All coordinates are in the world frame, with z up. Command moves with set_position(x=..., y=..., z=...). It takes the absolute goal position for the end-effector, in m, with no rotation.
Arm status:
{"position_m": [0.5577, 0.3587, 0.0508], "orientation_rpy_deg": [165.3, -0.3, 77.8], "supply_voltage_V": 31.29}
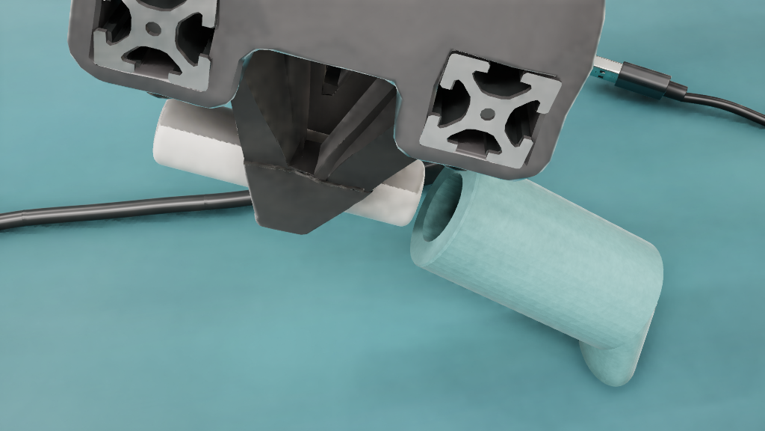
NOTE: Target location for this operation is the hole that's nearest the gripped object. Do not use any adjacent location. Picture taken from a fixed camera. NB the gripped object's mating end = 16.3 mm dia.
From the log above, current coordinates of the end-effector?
[0.5577, 0.3587, 0.0508]
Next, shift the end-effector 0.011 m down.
set_position(x=0.5577, y=0.3587, z=0.0398)
